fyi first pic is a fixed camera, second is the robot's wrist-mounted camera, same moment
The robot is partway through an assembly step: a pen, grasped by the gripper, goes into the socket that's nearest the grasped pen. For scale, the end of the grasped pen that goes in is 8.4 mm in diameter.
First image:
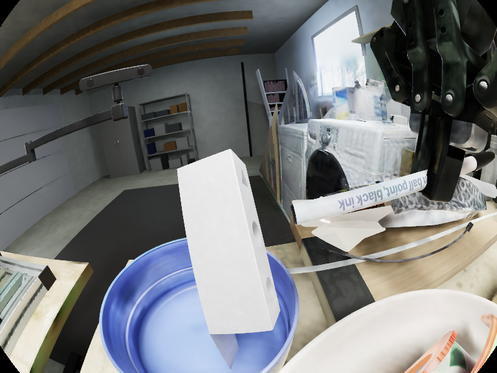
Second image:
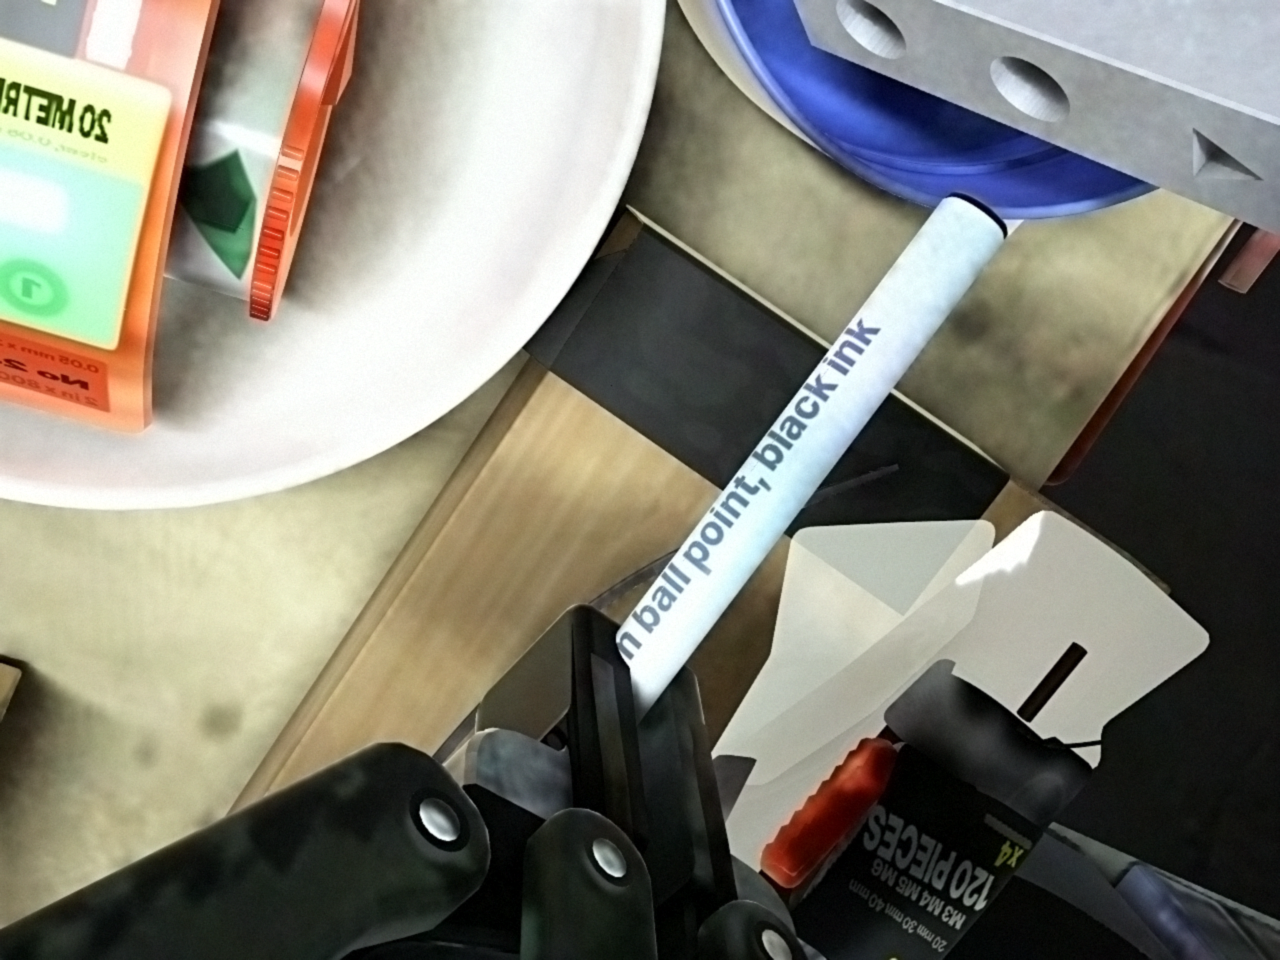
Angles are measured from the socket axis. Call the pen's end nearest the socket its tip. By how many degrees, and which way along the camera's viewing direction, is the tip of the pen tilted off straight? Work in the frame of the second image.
7° toward the camera

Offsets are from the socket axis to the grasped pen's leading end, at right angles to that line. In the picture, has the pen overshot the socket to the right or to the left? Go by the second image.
It has overshot to the right.

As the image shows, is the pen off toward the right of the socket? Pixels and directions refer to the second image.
Yes

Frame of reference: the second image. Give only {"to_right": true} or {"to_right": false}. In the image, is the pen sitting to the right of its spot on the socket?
{"to_right": true}
